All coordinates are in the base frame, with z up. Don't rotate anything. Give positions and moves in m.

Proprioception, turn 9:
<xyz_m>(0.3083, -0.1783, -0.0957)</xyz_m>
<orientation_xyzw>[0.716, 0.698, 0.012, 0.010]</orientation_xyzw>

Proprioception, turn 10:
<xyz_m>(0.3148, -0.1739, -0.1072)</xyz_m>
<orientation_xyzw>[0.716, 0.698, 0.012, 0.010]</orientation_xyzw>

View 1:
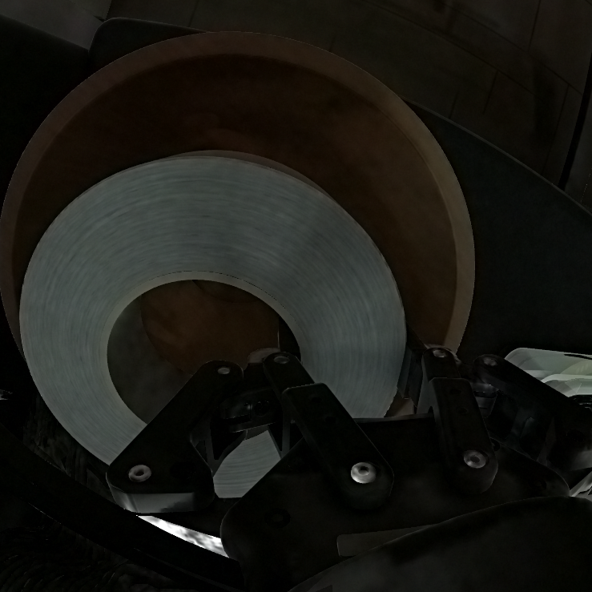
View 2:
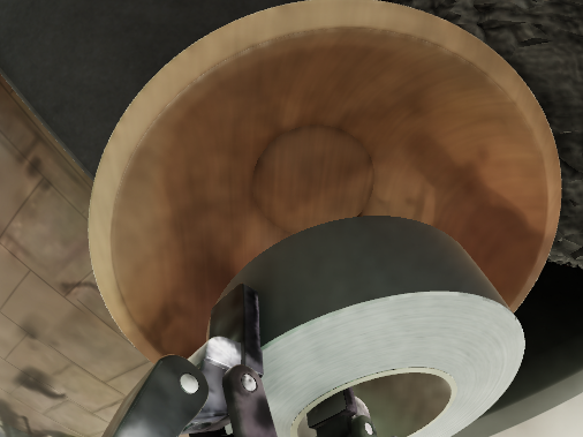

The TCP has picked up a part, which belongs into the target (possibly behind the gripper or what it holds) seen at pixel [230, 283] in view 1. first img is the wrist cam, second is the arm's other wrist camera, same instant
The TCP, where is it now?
(0.3148, -0.1739, -0.1072)

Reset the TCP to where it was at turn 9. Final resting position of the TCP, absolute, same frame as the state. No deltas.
(0.3083, -0.1783, -0.0957)

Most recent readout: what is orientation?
[0.716, 0.698, 0.012, 0.010]

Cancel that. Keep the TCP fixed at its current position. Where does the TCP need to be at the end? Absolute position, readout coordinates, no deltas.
(0.3148, -0.1739, -0.1072)
